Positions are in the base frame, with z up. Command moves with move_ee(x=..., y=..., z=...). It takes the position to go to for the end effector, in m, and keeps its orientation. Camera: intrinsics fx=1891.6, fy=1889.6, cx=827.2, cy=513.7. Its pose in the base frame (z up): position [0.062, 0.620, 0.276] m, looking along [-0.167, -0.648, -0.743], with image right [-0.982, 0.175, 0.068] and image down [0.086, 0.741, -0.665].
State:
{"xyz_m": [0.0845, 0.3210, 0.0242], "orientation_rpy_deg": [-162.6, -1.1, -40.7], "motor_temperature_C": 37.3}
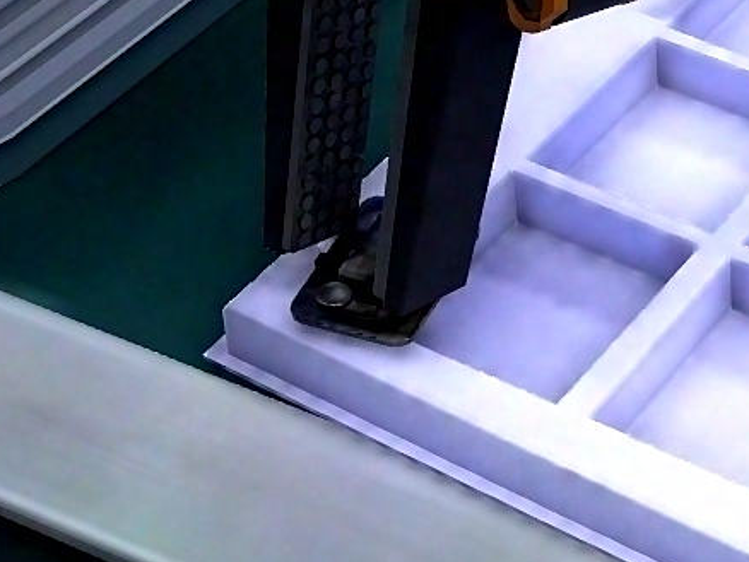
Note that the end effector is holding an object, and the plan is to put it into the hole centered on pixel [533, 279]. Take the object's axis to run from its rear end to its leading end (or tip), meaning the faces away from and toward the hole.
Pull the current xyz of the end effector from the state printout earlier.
[0.0845, 0.3210, 0.0242]
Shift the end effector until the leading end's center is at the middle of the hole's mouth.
move_ee(x=0.0556, y=0.3241, z=0.0221)
